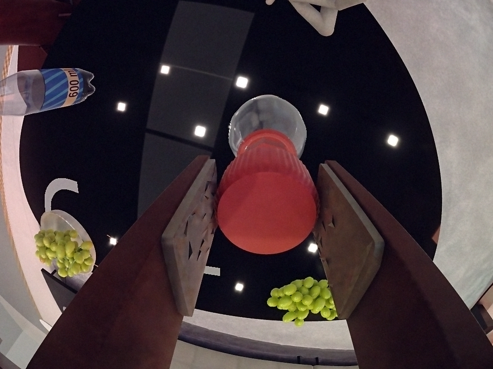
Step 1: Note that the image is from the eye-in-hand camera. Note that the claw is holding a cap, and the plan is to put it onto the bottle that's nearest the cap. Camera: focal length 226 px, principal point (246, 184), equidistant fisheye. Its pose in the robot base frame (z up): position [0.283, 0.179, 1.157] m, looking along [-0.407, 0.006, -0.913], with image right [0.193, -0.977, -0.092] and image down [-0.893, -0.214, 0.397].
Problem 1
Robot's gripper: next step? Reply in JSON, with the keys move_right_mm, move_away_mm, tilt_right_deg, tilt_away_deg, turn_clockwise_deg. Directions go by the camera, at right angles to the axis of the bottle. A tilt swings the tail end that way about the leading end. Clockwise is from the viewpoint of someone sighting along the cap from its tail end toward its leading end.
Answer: {"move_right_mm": -0.1, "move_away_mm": 3.1, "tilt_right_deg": -1, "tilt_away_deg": -3, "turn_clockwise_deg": 0}
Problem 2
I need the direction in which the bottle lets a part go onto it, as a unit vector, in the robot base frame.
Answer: [0.00, 0.00, -1.00]
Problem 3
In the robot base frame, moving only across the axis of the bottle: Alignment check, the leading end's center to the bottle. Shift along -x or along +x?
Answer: -x
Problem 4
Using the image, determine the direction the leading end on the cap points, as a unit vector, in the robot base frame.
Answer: [0.04, 0.03, -1.00]
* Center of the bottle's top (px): (266, 169)
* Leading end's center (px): (266, 190)
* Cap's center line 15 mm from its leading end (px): (266, 216)
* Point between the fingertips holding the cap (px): (266, 193)
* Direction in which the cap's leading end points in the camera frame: [0.07, -0.44, 0.90]
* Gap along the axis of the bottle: 29.2 mm
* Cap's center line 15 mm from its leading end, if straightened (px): (265, 213)
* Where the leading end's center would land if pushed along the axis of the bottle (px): (267, 163)
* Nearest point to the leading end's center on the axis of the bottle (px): (265, 198)
